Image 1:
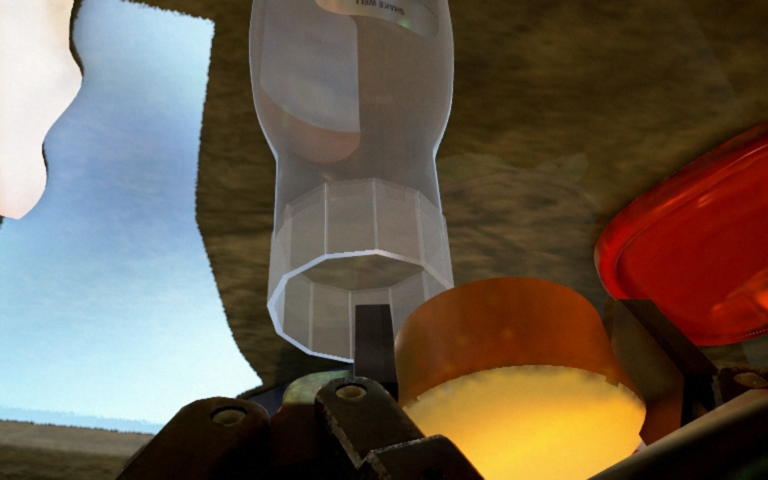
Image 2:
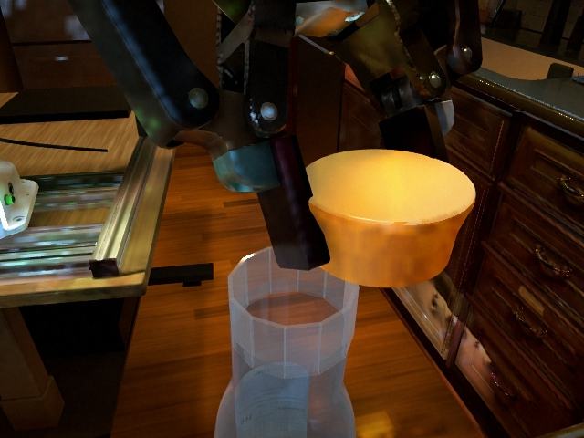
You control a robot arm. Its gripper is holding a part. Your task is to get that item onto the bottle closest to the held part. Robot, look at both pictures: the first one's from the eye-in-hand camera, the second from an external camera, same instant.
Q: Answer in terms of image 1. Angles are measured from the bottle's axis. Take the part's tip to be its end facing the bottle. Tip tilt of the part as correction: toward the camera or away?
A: As correction, the tip should be tilted 3° toward the camera.
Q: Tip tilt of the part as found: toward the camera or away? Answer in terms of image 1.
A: As found, the tip is tilted 3° away from the camera.
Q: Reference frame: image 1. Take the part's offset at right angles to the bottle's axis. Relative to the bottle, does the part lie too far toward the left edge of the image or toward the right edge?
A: It lies too far toward the right edge.
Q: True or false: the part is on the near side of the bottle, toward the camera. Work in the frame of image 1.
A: False
